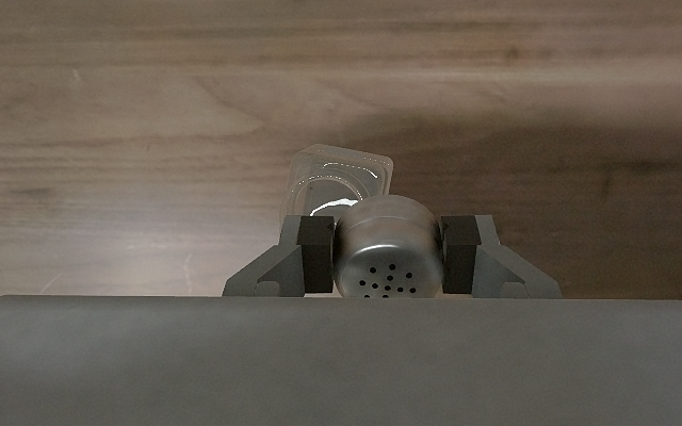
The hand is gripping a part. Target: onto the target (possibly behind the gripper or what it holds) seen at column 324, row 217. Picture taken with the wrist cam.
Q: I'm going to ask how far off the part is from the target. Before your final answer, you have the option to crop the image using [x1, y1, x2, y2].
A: [170, 76, 520, 426]
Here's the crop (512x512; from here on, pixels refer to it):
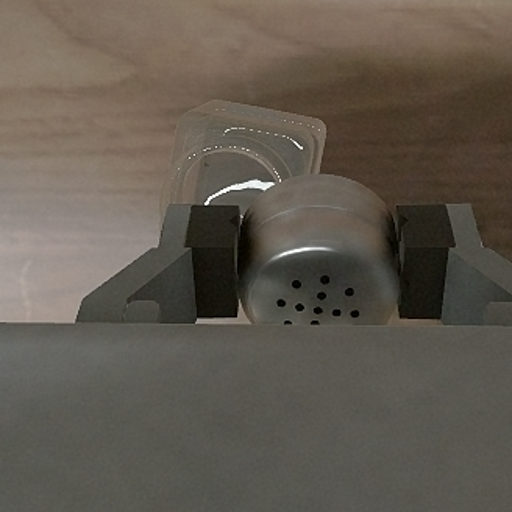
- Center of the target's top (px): [225, 206]
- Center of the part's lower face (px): [317, 240]
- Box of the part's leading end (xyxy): [239, 173, 396, 300]
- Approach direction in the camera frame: [0.08, -0.12, 0.99]
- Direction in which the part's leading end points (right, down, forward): [0.06, -0.55, 0.83]
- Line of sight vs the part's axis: 36°

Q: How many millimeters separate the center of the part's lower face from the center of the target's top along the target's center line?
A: Can't tell exactly from nearly end-on: probably 6 to 27 mm. A side view would help.
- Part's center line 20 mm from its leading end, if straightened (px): [316, 257]
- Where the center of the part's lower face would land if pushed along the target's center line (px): [318, 230]

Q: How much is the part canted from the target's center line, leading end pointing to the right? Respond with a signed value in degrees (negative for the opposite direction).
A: -1

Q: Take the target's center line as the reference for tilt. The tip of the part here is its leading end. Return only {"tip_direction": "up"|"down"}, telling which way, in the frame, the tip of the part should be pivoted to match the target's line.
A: {"tip_direction": "down"}

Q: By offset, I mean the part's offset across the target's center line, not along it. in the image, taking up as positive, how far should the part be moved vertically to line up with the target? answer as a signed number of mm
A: +5.1 mm

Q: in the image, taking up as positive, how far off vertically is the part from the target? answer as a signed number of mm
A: -5.1 mm
